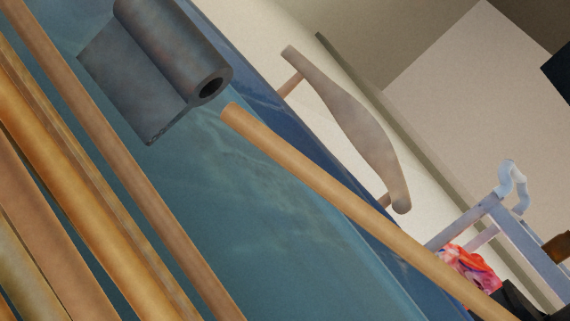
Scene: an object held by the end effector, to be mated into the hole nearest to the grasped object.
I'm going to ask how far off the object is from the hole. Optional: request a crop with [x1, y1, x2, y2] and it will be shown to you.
[170, 50, 320, 200]
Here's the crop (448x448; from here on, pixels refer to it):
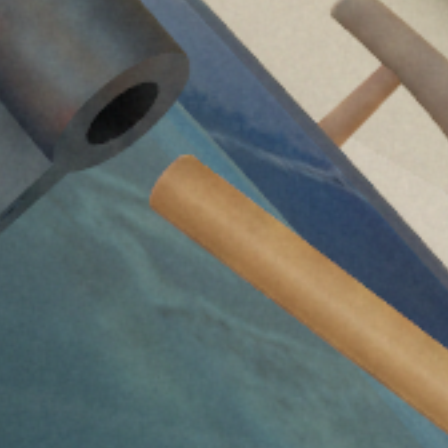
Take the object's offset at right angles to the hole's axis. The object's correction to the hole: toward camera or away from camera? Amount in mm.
Toward camera, 3.2 mm.
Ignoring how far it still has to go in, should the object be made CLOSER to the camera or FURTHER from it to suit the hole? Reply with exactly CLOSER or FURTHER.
CLOSER
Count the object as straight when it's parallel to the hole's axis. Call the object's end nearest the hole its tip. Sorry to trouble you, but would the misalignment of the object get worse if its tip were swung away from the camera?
No
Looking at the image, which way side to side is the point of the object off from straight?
Left
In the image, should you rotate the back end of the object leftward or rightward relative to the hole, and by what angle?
Leftward, 12°
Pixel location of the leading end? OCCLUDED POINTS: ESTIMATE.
(168, 179)
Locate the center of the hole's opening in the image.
(122, 113)
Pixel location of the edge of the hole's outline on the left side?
(87, 142)
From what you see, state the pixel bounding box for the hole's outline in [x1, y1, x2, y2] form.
[86, 81, 158, 144]
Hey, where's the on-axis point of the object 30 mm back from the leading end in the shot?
(393, 351)
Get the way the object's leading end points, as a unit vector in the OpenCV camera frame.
[-0.79, -0.60, 0.11]
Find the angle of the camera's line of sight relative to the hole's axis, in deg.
69°
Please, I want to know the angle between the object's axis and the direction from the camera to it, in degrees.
75°
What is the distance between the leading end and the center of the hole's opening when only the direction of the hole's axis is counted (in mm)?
7.6 mm
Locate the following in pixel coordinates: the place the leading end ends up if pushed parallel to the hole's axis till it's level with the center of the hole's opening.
(124, 126)
